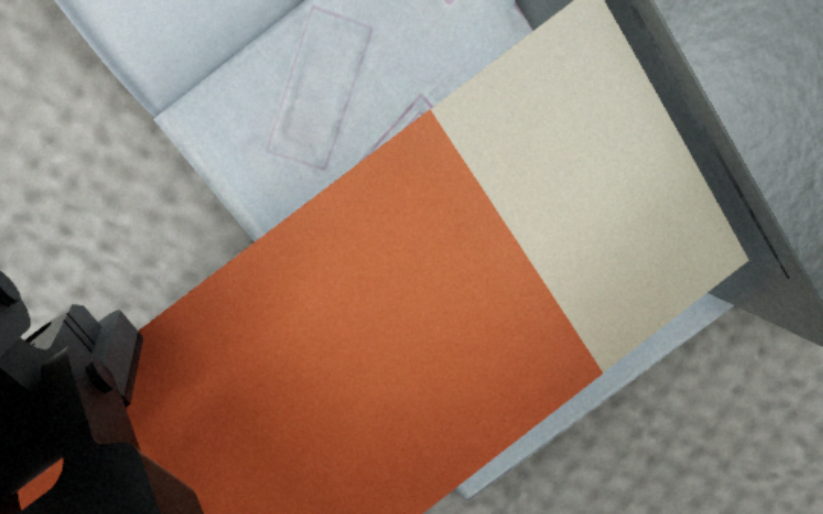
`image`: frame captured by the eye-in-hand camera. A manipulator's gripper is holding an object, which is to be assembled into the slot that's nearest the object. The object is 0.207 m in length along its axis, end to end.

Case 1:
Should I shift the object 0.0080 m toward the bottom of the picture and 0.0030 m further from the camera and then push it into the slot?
Not yet. Swing the object's back end 4° further from the camera, pivoting on its leading end. Then make that move, and guide it straight in.

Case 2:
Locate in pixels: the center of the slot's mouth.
[715, 150]

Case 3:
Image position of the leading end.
[676, 130]

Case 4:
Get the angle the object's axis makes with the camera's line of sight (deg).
66°

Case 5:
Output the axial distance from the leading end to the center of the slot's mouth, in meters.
0.0047 m

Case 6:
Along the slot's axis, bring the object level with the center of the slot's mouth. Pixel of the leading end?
[695, 115]

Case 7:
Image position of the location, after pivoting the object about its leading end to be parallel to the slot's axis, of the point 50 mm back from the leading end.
[477, 279]
